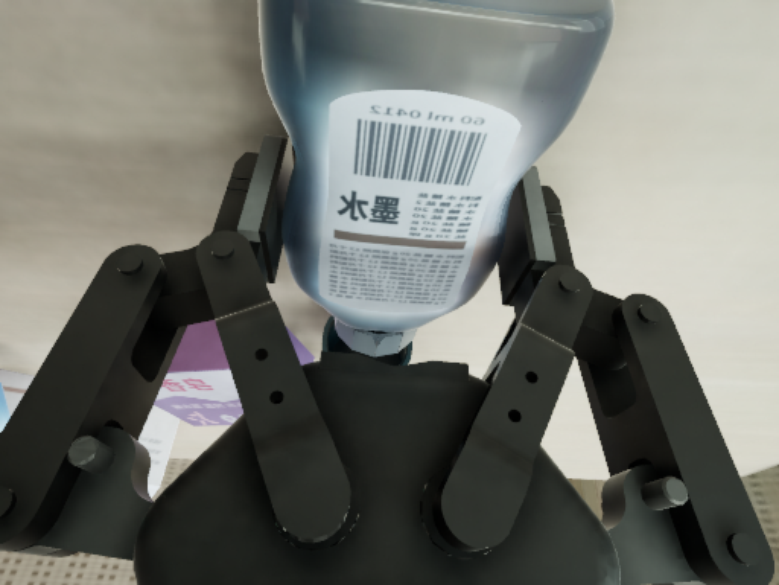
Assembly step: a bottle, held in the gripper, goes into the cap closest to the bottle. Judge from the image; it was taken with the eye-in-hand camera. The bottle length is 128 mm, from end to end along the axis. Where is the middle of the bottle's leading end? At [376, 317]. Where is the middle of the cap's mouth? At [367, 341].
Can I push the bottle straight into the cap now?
No. Move the bottle 2.2 mm to the left and 1.4 mm nearer to the camera. Then guide it straight in.
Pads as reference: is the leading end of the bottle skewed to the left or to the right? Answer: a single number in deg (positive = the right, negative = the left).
-1
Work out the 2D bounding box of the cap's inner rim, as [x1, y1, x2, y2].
[327, 308, 407, 377]
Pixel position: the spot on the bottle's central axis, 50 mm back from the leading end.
[391, 238]
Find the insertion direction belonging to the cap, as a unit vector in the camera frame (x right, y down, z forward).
[-0.10, 0.56, 0.82]
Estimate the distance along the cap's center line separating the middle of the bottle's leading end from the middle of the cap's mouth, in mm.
18.3 mm
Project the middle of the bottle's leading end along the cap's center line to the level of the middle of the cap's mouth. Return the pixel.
[372, 338]
